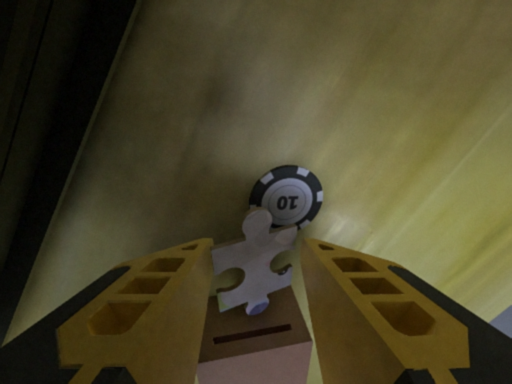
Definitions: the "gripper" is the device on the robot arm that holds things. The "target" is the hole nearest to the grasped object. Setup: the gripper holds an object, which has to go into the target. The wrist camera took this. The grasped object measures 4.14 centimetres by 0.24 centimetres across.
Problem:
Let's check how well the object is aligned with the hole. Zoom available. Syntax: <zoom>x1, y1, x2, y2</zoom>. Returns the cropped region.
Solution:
<zoom>150, 164, 370, 384</zoom>
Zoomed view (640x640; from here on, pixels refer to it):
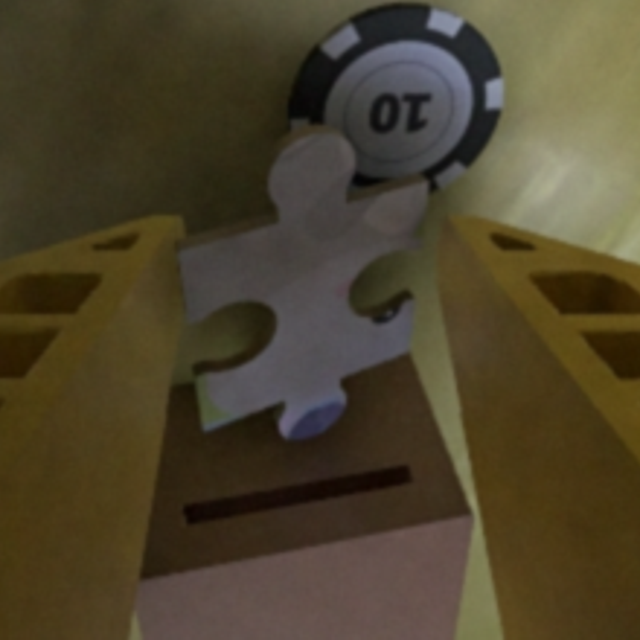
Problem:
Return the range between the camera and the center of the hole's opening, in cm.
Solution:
13.3 cm
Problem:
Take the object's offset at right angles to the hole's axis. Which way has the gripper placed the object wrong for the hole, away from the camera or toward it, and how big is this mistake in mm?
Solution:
Away from the camera, 10.6 mm.
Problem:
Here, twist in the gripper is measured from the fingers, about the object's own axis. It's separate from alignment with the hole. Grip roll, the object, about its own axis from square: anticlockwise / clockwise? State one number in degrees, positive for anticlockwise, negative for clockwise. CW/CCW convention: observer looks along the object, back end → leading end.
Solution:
22
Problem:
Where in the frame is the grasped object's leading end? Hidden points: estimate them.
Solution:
[310, 429]
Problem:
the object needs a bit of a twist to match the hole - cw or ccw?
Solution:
cw
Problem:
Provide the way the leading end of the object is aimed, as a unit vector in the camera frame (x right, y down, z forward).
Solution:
[0.00, 0.88, 0.47]
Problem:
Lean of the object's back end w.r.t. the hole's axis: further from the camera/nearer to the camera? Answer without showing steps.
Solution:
Nearer
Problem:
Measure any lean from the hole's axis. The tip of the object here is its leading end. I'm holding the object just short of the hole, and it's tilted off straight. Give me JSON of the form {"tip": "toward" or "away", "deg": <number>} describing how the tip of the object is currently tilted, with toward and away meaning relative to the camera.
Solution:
{"tip": "away", "deg": 3}
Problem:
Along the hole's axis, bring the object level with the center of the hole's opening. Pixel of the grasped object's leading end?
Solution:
[311, 437]
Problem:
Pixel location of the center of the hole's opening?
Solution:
[299, 494]
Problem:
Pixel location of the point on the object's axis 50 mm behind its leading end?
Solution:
[310, 238]
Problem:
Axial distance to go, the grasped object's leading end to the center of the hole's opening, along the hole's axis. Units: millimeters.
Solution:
2.4 mm
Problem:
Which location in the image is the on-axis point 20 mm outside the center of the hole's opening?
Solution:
[297, 421]
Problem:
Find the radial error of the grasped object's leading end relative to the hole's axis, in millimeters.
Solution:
10.9 mm
